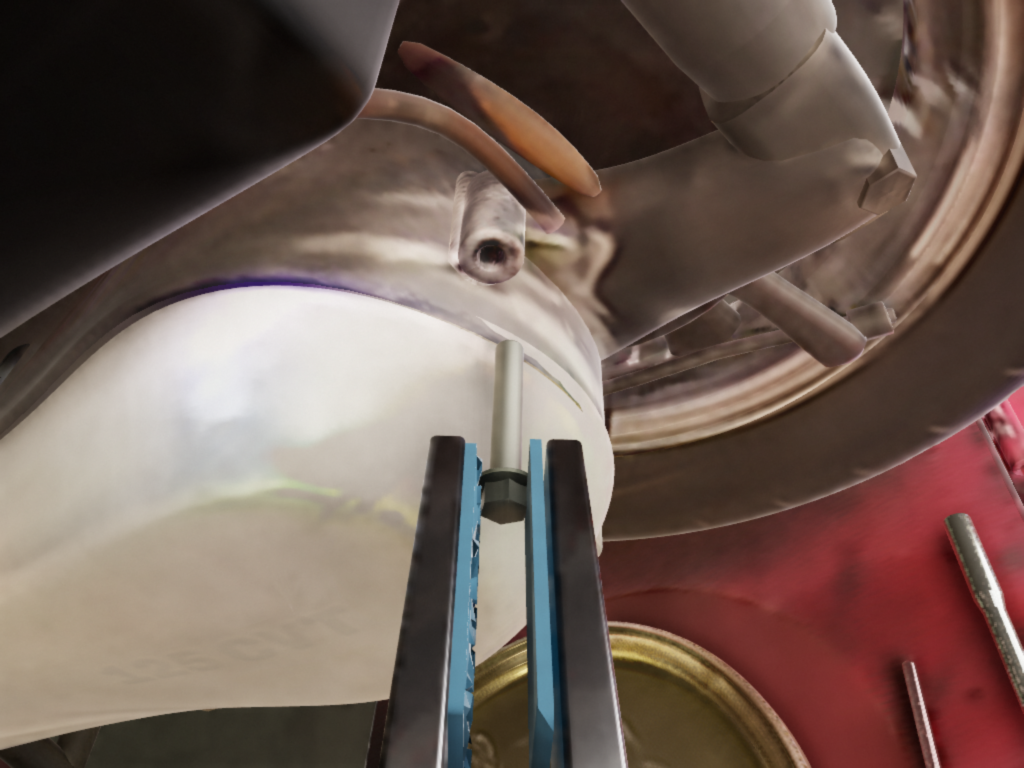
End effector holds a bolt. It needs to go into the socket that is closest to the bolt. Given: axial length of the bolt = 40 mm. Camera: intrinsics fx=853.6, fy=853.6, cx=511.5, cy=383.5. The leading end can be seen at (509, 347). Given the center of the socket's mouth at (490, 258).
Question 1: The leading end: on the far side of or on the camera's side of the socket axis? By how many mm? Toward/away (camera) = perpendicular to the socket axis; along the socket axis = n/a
6.4 mm to the far side
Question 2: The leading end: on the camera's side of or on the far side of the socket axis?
far side
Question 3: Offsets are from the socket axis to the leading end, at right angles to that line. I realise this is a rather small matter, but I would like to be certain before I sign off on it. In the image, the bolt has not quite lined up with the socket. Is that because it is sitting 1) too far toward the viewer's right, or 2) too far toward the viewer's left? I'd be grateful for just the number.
1
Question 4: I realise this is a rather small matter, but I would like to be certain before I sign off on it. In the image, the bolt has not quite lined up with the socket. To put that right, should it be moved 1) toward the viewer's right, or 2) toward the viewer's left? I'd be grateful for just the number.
2
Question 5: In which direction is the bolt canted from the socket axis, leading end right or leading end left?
left
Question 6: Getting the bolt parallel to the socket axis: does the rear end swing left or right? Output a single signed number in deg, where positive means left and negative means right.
2
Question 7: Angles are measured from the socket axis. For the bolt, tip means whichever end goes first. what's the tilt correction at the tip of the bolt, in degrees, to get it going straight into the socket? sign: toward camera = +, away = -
-7°
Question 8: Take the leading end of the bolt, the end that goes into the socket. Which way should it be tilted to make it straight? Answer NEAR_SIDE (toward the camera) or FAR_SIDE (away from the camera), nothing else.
FAR_SIDE
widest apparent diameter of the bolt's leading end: 29 px
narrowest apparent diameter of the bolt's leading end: 19 px
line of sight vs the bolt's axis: 48 degrees
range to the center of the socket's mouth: 19.2 cm
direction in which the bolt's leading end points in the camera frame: [0.02, -0.77, 0.63]
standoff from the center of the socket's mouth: 22.0 mm
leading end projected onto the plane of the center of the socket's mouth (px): (514, 283)
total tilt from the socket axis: 7 degrees
